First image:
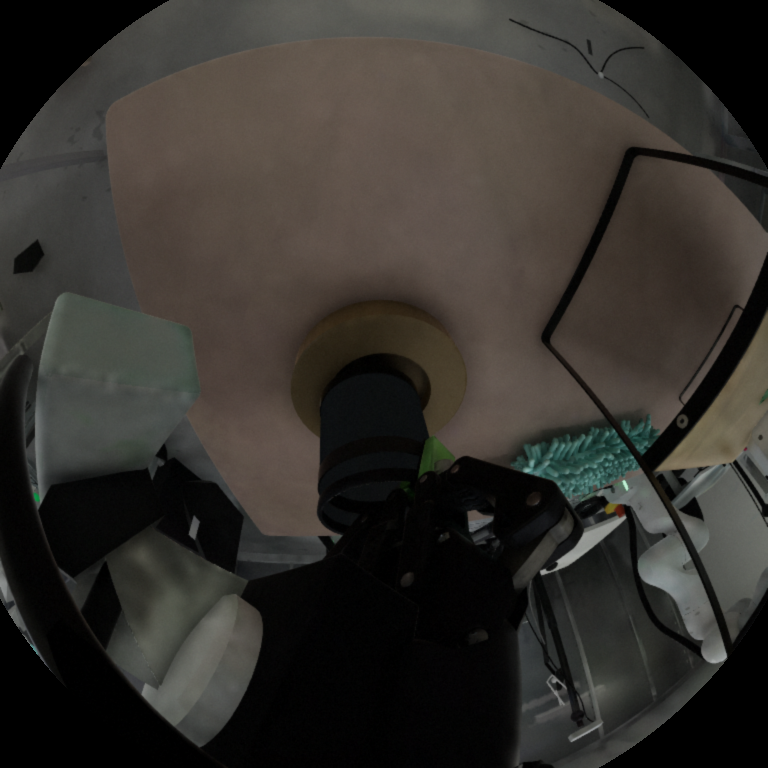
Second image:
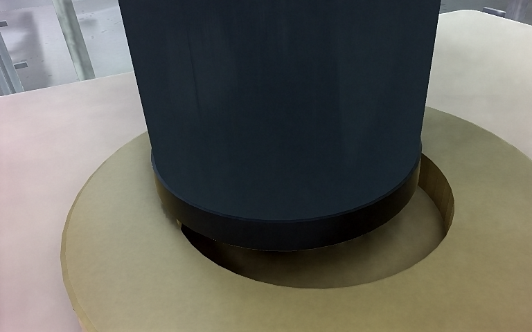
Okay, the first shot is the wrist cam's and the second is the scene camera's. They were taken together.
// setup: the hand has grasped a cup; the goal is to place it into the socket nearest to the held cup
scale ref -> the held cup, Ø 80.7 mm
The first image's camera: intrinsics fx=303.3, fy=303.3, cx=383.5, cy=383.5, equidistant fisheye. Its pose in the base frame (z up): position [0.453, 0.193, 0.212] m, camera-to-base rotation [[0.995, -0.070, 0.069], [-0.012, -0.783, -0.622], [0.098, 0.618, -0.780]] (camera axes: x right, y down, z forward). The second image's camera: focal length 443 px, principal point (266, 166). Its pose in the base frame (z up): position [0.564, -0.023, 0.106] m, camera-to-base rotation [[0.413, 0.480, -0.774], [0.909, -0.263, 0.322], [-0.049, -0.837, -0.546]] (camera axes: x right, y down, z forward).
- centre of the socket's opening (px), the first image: (380, 396)
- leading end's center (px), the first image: (369, 404)
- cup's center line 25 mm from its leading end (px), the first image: (372, 427)
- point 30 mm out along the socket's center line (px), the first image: (384, 423)
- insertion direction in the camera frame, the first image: [-0.10, -0.62, 0.78]
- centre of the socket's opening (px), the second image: (309, 183)
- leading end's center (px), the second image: (285, 161)
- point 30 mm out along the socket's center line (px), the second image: (310, 94)
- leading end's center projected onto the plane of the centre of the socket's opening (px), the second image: (285, 172)
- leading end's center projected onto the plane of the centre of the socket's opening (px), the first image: (369, 401)
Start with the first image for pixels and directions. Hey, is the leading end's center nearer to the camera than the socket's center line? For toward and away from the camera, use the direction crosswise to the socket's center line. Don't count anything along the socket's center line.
no
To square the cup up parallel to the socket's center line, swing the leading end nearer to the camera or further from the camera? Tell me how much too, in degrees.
1 degree further
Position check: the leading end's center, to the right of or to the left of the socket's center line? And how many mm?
9 mm left
